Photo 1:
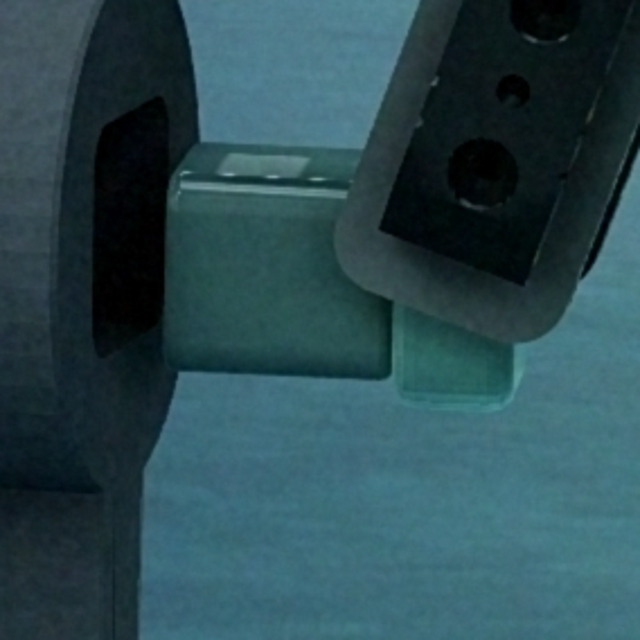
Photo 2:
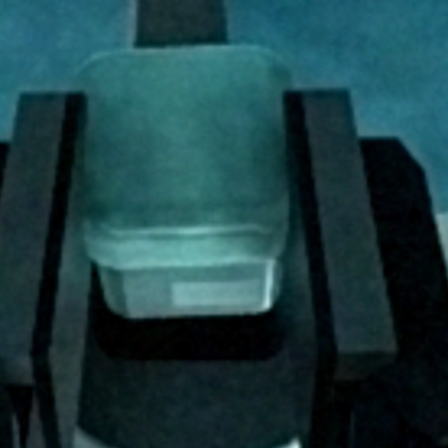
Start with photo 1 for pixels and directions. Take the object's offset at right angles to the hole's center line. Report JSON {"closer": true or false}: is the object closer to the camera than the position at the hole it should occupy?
{"closer": false}

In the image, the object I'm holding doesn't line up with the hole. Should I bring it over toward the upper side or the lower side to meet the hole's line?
upper

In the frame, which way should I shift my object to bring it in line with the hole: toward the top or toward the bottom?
top

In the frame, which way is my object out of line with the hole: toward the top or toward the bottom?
bottom

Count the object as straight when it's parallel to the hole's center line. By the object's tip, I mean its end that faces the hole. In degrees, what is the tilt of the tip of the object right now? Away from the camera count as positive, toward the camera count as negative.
-8°
